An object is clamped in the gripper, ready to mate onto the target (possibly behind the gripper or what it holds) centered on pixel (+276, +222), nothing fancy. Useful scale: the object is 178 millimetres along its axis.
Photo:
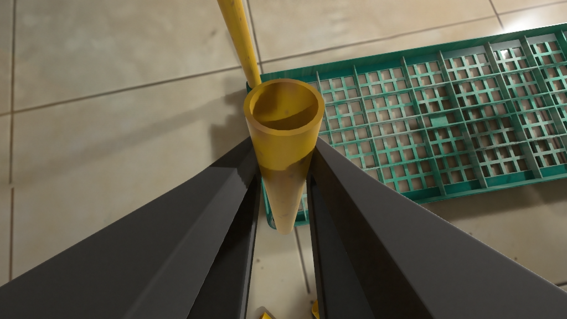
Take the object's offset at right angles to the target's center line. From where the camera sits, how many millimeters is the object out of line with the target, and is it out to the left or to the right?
10.3 mm, to the right

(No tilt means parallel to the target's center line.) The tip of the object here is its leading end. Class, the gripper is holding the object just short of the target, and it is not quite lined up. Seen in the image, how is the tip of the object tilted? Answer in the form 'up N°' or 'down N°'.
down 21.8°

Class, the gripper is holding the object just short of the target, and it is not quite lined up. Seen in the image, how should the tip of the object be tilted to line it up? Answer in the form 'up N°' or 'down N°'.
up 21.8°

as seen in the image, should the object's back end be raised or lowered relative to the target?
it should be lowered.
